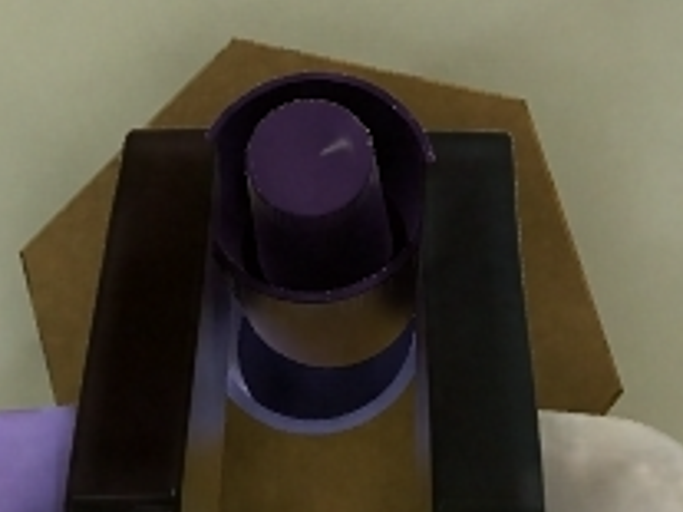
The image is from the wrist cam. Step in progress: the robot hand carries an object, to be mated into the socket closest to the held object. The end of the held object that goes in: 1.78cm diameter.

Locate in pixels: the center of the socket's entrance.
(314, 319)
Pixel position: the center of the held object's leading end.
(330, 280)
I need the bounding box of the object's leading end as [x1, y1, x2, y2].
[240, 195, 421, 369]
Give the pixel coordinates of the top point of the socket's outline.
(315, 220)
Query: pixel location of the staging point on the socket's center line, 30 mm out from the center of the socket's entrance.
(283, 256)
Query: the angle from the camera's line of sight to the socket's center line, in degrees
10
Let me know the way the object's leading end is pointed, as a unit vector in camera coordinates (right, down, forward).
[0.03, 0.40, 0.92]
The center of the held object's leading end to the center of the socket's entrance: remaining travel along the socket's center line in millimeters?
Unclear from nearly end-on: about 3 to 20 mm. A look from the side would settle it.
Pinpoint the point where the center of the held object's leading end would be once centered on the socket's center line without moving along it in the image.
(301, 291)
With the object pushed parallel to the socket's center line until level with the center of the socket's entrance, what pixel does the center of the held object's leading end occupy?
(342, 309)
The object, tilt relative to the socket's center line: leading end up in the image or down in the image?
Down
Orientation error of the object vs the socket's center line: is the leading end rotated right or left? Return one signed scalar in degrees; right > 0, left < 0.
-1
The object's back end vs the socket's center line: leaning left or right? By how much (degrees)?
1° right
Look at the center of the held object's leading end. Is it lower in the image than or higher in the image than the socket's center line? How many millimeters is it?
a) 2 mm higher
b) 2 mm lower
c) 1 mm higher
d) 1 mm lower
c
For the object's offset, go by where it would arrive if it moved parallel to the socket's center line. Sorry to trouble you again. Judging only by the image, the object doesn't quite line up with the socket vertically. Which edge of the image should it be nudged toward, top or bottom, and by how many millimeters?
Bottom, 1 mm
